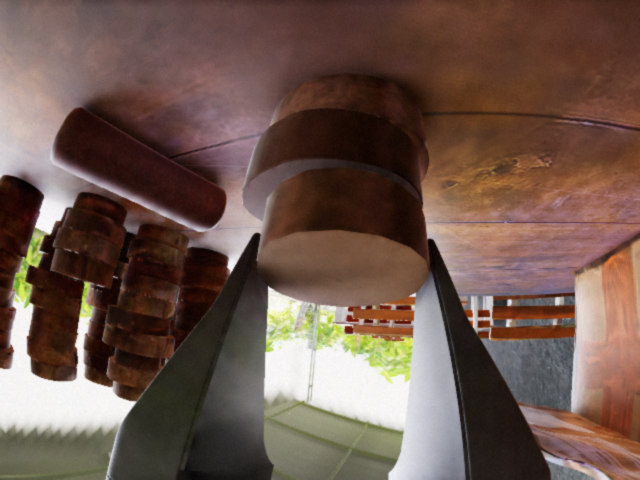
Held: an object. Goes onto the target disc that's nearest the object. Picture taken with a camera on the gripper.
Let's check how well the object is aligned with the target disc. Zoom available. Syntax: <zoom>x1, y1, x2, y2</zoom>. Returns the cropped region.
<zoom>180, 10, 530, 360</zoom>
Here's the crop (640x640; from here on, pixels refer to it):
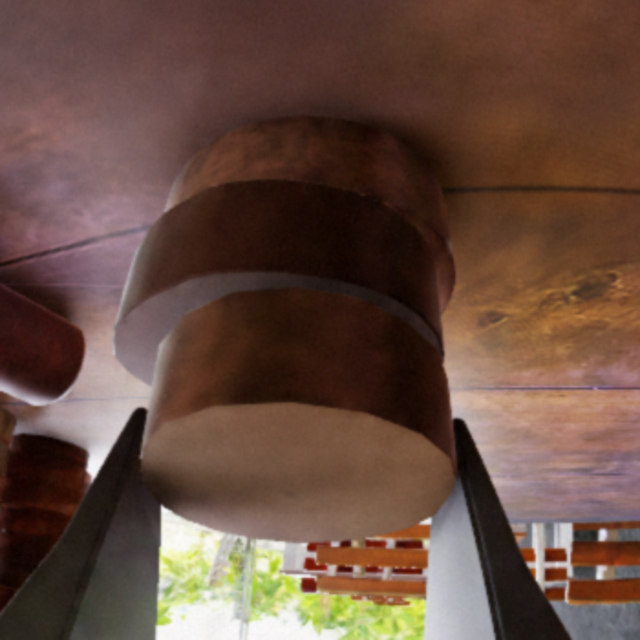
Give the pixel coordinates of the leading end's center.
(299, 396)
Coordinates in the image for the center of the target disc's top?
(282, 372)
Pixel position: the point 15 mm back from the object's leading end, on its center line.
(294, 473)
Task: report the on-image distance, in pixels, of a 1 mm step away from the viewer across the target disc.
2.1
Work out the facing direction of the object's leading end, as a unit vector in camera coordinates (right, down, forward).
[0.08, -0.87, 0.48]
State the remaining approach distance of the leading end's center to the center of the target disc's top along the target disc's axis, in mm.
7.1 mm
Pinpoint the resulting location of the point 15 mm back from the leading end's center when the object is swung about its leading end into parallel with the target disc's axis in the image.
(292, 478)
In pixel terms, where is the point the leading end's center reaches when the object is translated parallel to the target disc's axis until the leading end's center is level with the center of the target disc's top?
(301, 360)
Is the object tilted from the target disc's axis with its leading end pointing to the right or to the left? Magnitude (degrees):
left, 1°
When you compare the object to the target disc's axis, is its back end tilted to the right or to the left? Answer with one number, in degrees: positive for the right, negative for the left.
1
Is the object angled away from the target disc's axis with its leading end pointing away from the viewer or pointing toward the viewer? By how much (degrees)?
away, 10°
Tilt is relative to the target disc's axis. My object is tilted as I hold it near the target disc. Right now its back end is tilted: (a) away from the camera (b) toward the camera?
b
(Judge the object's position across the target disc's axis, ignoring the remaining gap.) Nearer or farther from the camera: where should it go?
farther
